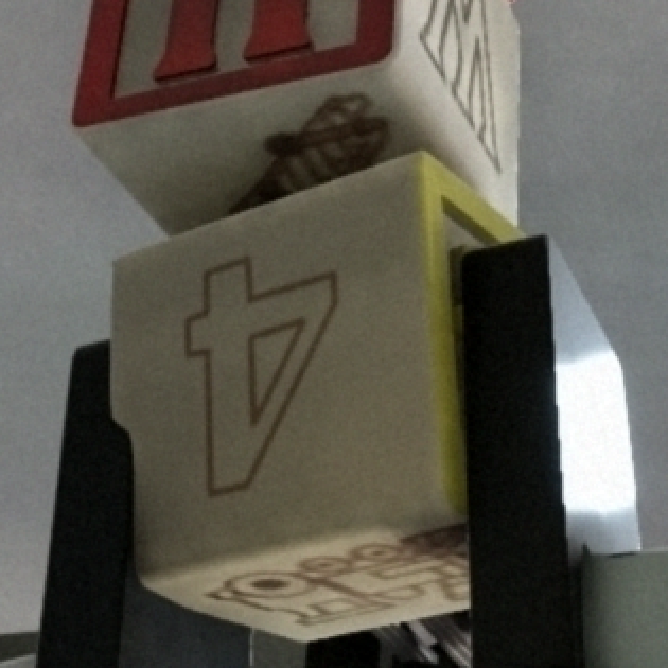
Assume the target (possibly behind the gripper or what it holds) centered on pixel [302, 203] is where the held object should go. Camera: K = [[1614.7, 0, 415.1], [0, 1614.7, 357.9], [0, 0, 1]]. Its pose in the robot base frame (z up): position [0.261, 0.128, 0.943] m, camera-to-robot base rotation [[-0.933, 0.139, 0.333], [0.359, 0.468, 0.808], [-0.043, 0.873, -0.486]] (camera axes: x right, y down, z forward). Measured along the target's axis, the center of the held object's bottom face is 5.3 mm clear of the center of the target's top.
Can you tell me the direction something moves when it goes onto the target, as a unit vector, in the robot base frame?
[0.00, 0.00, -1.00]
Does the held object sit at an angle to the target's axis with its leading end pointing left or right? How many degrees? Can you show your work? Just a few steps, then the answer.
Leading end at (348, 260)
20 mm back along its center line: (361, 478)
If it were straight, that would be at (332, 468)
The difference has a component of 30.2 px right
At about 12.27 px/mm, that's 30.2 / 12.27 = 2.5 mm
Its rear end leans asin(2.5 / 20) = 7° that way, so its leading end points left
So: left, 7°
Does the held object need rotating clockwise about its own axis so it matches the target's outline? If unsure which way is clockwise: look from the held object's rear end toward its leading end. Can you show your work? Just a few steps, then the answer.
Across its leading end, its midline runs from (208, 305) to (501, 211)
Matched to the target, that would run from (195, 296) to (511, 221)
So it's rolled about 9° counterclockwise
So: yes
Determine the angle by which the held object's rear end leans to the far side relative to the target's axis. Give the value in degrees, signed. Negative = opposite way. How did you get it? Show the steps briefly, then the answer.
If it were straight, the held object would be seen about 58° from end-on
It's seen about 64° from end-on
Its rear end leans 64 - 58 = 6° to the far side, so its leading end points to the near side
So: 6
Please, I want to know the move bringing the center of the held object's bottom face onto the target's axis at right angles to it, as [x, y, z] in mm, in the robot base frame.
[3.8, -2.3, 0.0]
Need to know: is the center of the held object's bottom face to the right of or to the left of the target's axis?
right
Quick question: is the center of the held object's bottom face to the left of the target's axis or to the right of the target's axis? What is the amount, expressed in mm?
right, 4.5 mm
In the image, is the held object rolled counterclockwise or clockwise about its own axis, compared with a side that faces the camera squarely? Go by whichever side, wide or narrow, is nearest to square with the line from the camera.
counterclockwise
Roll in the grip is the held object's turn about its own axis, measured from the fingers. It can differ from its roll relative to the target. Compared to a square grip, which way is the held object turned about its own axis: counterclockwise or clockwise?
counterclockwise
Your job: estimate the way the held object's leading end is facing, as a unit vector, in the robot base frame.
[0.07, -0.14, -0.99]
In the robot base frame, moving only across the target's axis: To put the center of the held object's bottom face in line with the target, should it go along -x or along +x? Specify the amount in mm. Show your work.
Move right ≈ -4.5 mm, along [-0.89, 0.45, 0.00]
Move to the far side ≈ -0.4 mm, along [0.45, 0.89, 0.00]
x: -4.5 × -0.89 + -0.4 × 0.45 = 3.8 mm
So: +x, 3.8 mm
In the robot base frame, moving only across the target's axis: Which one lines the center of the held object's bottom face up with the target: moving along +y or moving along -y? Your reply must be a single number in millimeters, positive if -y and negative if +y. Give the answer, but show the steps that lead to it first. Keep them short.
Move right ≈ -4.5 mm, along [-0.89, 0.45, 0.00]
Move to the far side ≈ -0.4 mm, along [0.45, 0.89, 0.00]
y: -4.5 × 0.45 + -0.4 × 0.89 = -2.4 mm
So: 2.4
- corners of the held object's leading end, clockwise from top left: (108, 249), (418, 140), (571, 270), (294, 353)
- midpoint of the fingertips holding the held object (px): (349, 343)
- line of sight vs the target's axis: 56°
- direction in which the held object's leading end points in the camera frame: [-0.07, -0.92, 0.39]
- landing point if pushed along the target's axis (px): (352, 210)
